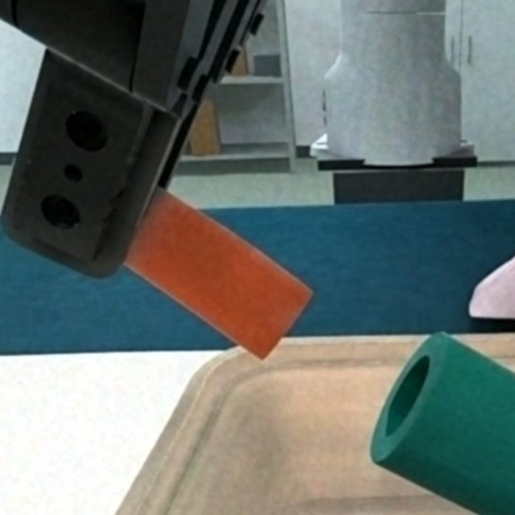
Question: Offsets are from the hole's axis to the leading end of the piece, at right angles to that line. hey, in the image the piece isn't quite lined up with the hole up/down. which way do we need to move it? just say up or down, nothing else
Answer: down
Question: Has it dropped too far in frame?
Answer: No
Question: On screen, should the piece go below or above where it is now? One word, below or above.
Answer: below
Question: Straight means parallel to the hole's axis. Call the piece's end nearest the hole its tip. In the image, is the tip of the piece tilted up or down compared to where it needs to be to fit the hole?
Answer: down
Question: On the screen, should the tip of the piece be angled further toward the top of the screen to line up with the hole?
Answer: Yes
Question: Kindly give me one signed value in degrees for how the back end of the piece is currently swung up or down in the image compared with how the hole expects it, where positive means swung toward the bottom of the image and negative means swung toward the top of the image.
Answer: -7°
